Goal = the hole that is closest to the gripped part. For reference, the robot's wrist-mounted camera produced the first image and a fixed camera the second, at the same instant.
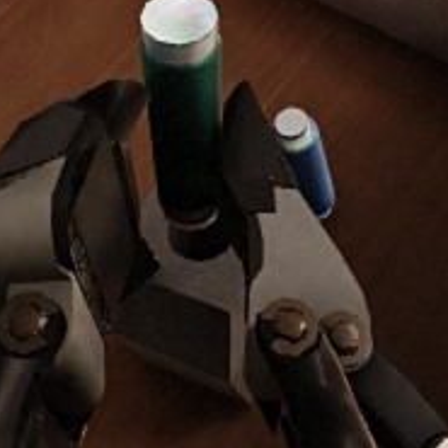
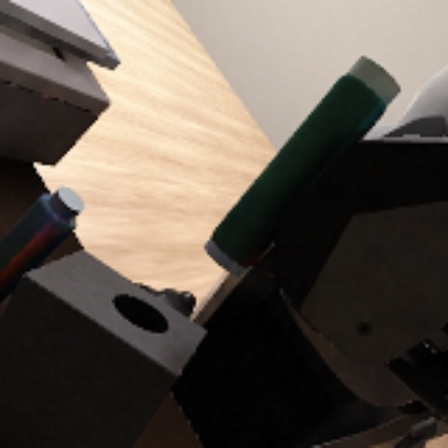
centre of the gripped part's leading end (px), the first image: (190, 207)
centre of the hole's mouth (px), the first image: (200, 233)
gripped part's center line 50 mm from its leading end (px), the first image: (182, 77)
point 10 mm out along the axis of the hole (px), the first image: (199, 211)
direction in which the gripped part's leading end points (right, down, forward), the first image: [0.00, 0.68, 0.74]
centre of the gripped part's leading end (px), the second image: (221, 261)
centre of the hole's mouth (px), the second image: (141, 313)
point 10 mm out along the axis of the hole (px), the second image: (157, 287)
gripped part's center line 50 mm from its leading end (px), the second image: (336, 125)
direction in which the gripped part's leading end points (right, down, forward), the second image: [-0.63, 0.73, 0.26]
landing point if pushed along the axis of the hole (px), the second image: (177, 331)
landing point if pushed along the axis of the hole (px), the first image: (193, 270)
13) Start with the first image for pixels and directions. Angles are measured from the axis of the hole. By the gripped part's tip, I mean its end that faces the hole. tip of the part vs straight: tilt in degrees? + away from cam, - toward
+8°
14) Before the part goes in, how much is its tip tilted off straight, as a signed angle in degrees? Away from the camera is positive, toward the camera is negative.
+8°
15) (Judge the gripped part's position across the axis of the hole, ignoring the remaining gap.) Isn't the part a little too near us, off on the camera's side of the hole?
Yes
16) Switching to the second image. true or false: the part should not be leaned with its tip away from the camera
false
